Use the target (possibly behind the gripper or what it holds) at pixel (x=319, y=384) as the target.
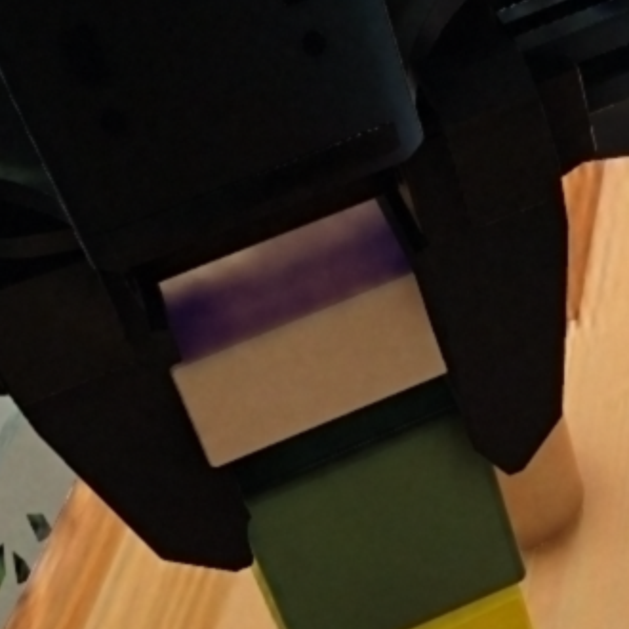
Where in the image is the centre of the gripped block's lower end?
[309, 348]
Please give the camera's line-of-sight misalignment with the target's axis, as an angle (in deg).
55°
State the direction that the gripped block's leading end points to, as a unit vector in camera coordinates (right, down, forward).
[0.28, 0.75, 0.59]
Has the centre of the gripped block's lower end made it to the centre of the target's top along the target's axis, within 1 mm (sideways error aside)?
No
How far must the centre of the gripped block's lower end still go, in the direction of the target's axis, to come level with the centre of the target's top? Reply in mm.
9 mm
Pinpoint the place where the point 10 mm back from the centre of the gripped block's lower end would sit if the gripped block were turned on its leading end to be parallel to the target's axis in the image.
[282, 278]
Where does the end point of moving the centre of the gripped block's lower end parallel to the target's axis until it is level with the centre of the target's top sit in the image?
[330, 404]
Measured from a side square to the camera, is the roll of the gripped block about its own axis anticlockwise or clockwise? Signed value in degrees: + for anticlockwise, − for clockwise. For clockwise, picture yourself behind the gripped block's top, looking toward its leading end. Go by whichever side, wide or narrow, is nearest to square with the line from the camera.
+2
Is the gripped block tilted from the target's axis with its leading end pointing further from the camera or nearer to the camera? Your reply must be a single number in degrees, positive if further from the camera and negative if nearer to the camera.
+1
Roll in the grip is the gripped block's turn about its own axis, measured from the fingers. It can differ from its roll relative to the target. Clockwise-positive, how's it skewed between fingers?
-2°
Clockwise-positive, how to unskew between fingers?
+2°
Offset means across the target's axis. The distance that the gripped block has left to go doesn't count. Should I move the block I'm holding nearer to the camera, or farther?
I should move it farther.
